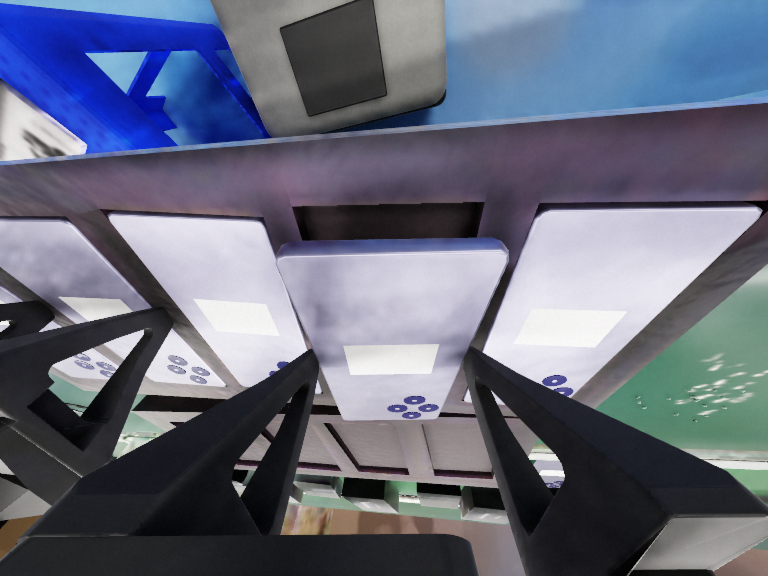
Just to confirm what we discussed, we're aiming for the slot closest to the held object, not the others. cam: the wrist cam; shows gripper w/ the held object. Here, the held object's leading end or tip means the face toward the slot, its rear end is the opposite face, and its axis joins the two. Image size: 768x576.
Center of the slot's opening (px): (391, 335)
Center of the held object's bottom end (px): (390, 359)
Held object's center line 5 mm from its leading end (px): (390, 367)
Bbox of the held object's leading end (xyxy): [278, 235, 505, 409]
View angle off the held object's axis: 61 degrees
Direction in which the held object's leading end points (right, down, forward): [-0.01, -0.69, 0.73]
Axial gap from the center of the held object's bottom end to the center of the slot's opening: 0.015 m
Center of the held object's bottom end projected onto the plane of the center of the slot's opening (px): (391, 338)
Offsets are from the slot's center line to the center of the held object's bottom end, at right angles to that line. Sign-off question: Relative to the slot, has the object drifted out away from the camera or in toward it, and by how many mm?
Out away from the camera, 3 mm
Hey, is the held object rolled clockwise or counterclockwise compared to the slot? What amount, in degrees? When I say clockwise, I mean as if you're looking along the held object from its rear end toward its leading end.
Clockwise, 2 degrees
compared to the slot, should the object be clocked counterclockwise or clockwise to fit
counterclockwise
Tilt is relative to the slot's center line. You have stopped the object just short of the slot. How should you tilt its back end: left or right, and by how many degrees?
Left, 6°
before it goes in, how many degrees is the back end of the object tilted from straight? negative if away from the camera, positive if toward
-4°
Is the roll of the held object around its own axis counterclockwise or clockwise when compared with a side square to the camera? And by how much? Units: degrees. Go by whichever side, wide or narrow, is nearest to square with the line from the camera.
Clockwise, 1 degree
